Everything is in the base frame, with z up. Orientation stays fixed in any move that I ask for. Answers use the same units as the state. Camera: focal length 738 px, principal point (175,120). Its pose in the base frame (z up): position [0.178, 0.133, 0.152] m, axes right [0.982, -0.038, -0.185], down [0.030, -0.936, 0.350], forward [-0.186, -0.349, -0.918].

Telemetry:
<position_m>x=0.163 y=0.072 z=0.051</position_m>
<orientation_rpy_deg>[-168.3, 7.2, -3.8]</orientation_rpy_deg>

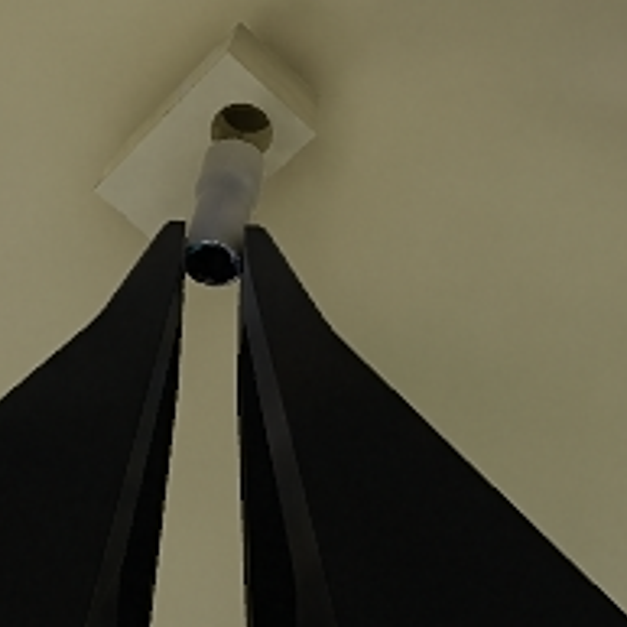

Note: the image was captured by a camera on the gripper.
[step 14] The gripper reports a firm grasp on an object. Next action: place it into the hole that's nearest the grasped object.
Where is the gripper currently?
x=0.163 y=0.072 z=0.051
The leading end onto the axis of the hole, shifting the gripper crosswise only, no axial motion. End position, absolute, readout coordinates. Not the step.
x=0.163 y=0.074 z=0.051
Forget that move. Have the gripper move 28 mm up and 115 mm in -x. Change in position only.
x=-0.115 y=0.000 z=0.028
